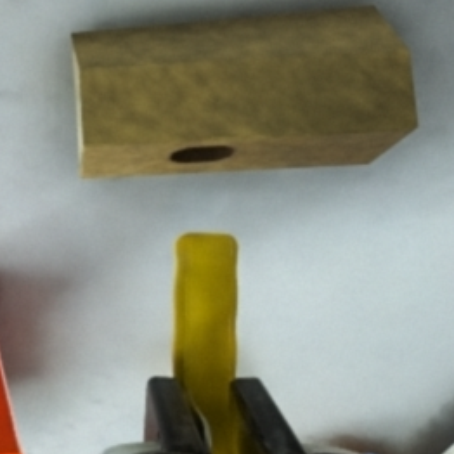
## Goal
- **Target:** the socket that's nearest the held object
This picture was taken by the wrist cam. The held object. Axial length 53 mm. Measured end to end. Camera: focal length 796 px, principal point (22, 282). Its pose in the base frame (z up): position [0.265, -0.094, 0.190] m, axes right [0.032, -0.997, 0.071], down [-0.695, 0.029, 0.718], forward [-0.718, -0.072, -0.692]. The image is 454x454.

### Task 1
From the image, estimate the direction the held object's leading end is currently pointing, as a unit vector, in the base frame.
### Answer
[0.68, -0.05, -0.73]
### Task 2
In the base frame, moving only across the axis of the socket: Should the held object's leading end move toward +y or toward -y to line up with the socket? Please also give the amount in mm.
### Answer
-y, 3 mm
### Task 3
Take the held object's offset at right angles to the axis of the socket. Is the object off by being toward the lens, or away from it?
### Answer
Toward the lens, 8 mm.
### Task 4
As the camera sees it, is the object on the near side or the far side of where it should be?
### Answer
the near side
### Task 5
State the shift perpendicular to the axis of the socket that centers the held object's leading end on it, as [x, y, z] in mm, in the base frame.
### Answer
[-6.4, -2.9, -4.6]
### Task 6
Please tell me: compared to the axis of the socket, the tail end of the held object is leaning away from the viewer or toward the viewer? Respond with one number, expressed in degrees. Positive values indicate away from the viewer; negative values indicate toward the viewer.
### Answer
6.4
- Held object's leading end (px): (205, 233)
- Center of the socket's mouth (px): (201, 154)
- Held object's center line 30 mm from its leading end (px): (203, 375)
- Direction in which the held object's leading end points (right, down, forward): [0.02, -1.00, 0.02]
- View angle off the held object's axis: 85.5°
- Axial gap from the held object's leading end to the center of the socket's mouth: 20 mm
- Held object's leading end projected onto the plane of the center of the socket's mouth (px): (199, 143)
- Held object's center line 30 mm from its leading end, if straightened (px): (216, 376)
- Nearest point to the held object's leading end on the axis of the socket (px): (208, 240)
